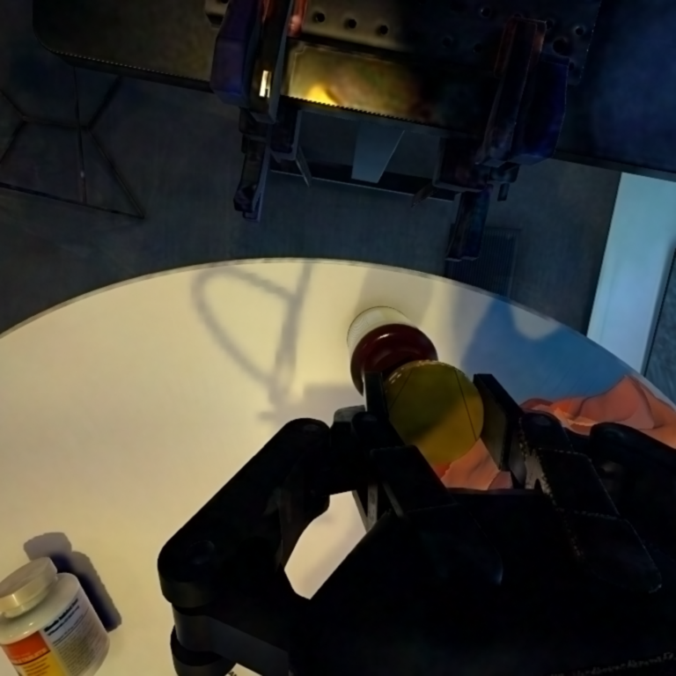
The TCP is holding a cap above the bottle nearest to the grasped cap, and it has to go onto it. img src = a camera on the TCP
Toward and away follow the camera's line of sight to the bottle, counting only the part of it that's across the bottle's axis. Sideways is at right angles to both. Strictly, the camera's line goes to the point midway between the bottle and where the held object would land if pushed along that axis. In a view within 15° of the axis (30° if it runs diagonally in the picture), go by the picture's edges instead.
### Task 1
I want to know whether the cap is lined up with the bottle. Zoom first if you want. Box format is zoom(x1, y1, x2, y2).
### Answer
zoom(340, 330, 500, 490)
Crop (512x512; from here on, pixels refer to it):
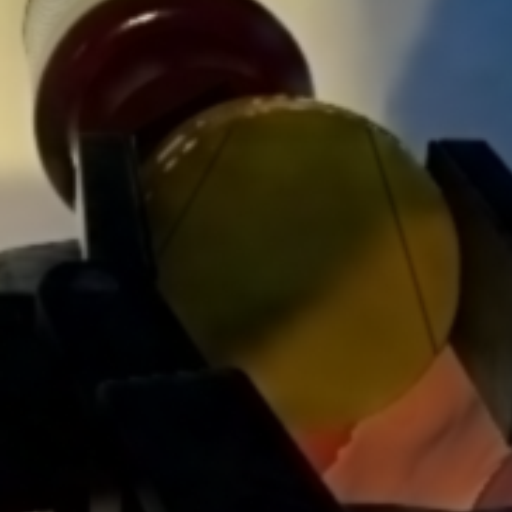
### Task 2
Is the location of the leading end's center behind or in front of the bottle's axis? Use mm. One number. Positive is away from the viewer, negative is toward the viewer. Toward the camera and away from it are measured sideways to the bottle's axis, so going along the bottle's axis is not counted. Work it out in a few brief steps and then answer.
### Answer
Leading end at [270, 245], bottle at [200, 170]
Gap along the axis ≈ 29.2 mm
Pushed straight on, it lands at [230, 173]
Its miss has a component of 16.3 px away from the viewer
Scale that way ≈ 6.15 px/mm
Offset = 16.3 / 6.15 = 2.7 mm
=> 2.7
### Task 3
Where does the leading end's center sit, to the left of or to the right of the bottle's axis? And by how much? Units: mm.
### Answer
right, 3.8 mm
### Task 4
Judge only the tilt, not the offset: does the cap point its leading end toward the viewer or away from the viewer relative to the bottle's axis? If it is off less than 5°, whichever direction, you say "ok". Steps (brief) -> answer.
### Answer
If it were straight, the cap would be seen about 25° from end-on
It's seen about 17° from end-on
Its tail end leans 25 - 17 = 8° toward the viewer, so its leading end points away from the viewer
=> away
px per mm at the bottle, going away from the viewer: 6.2
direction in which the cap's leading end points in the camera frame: [0.01, -0.04, 1.00]
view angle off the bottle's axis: 21°
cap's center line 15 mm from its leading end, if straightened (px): [297, 293]
